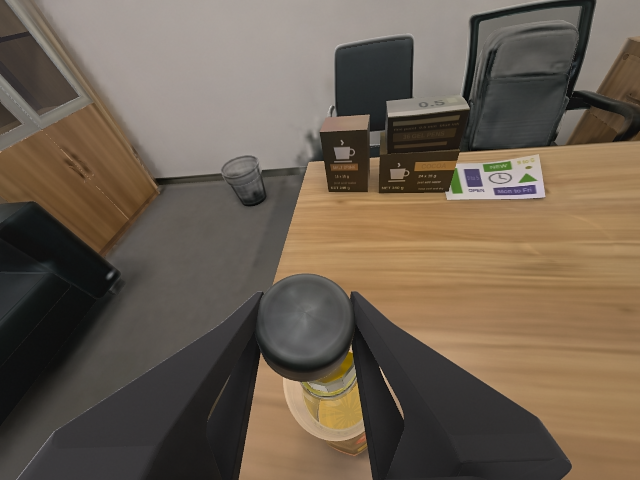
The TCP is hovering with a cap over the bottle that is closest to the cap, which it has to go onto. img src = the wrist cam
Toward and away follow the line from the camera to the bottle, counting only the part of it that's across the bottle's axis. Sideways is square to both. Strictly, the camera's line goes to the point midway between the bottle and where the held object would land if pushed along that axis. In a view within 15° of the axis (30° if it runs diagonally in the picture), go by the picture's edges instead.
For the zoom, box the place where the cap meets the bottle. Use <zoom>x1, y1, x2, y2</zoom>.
<zoom>190, 220, 390, 420</zoom>
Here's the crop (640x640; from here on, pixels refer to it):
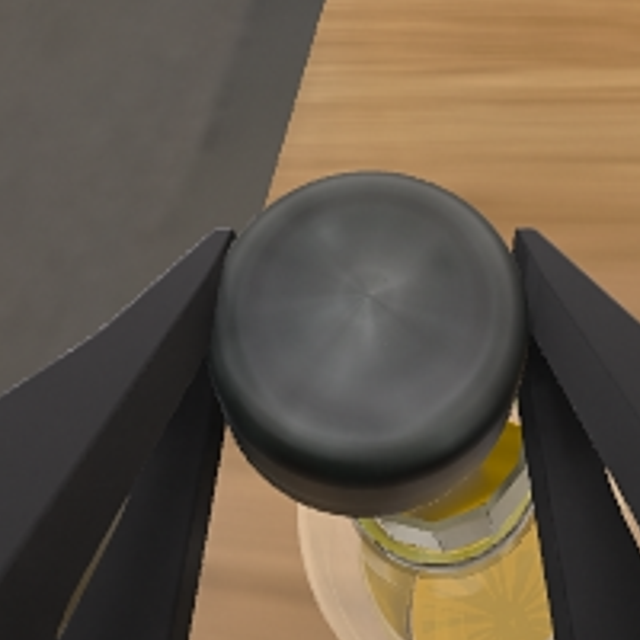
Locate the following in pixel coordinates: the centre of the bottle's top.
(431, 416)
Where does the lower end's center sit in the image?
(369, 353)
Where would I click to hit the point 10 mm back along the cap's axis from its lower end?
(369, 323)
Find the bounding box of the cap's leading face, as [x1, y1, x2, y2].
[219, 223, 517, 520]
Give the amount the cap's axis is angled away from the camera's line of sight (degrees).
22.1
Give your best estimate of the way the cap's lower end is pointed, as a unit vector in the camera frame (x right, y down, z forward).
[-0.03, 0.67, 0.74]
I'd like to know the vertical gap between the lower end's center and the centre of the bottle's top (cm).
3.54
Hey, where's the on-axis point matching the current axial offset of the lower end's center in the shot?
(398, 330)
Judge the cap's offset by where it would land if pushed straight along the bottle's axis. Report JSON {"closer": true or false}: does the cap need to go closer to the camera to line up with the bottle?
{"closer": false}
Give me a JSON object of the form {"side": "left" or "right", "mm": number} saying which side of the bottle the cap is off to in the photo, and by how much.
{"side": "left", "mm": 5.0}
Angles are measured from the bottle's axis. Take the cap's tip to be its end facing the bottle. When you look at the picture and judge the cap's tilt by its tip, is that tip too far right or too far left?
The tip is too far left.
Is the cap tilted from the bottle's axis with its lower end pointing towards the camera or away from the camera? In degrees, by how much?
4.7° away
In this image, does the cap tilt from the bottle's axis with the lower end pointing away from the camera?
Yes
